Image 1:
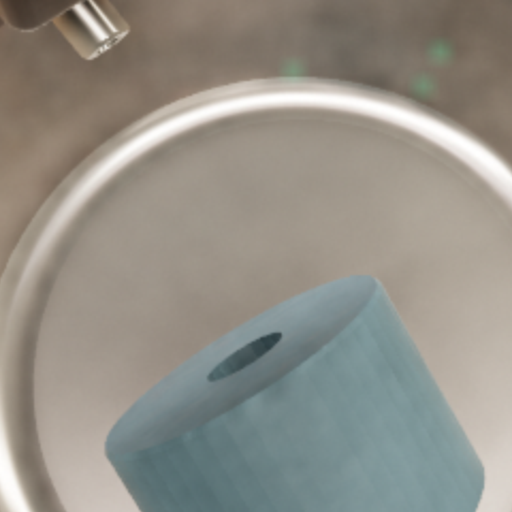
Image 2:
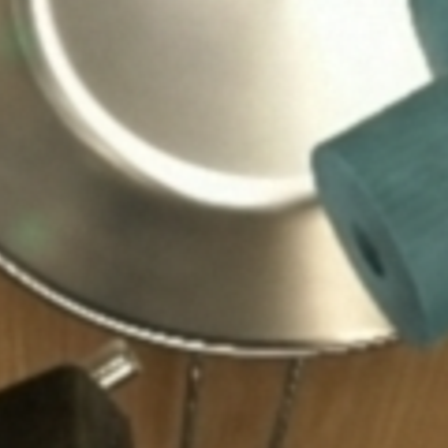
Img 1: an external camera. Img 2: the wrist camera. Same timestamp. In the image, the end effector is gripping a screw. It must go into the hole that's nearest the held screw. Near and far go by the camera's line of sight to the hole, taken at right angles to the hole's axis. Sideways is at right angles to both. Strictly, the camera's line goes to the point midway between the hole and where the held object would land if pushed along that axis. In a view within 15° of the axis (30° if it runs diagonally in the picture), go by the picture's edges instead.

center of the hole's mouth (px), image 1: (244, 356)
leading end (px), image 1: (108, 45)
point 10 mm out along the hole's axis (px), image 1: (196, 274)
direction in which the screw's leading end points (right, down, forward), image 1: [0.59, 0.79, 0.17]
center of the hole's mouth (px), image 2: (367, 249)
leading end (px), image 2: (129, 355)
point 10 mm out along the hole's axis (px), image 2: (303, 285)
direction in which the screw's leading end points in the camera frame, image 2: [0.83, -0.56, -0.06]
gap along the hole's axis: 35 mm
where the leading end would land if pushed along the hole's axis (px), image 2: (361, 229)
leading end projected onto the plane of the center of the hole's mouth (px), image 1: (278, 334)
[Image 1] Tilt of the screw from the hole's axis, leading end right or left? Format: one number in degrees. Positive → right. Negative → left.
9
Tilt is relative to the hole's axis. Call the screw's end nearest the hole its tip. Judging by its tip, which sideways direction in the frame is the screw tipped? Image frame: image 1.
Right
